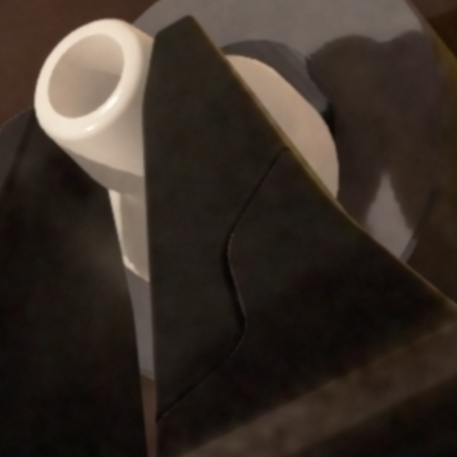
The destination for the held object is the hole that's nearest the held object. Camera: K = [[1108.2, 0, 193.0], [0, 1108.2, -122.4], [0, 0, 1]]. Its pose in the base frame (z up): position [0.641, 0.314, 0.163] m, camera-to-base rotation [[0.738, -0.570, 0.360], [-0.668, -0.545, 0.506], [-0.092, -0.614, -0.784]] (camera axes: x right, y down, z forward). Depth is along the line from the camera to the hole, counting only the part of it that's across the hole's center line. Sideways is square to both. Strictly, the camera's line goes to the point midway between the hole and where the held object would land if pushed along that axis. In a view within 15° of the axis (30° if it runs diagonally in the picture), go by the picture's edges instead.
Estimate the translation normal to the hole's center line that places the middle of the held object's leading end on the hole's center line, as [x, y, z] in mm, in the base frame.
[3.8, 7.2, -1.4]
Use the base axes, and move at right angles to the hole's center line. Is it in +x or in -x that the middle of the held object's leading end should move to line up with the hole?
+x
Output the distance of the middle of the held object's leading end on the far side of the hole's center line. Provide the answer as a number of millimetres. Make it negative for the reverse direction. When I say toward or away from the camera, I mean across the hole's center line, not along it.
-7.3
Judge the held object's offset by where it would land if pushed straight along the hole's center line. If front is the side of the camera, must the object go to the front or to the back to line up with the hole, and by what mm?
To the back, 7.3 mm.
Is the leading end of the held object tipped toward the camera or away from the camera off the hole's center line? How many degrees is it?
Away, 1°
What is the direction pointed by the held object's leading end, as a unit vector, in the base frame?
[0.29, -0.31, -0.90]
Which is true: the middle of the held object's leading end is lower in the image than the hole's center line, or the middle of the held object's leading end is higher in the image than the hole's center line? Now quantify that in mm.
Lower, 4.0 mm
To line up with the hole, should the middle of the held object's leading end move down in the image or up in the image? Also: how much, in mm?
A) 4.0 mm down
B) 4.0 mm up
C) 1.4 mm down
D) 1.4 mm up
B
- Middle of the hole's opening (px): [230, 141]
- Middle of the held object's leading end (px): [236, 193]
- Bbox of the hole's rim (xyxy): [135, 39, 333, 255]
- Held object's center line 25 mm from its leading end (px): [105, 91]
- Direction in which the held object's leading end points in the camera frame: [0.51, 0.56, 0.65]
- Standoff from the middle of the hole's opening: 3.0 mm
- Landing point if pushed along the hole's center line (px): [249, 203]
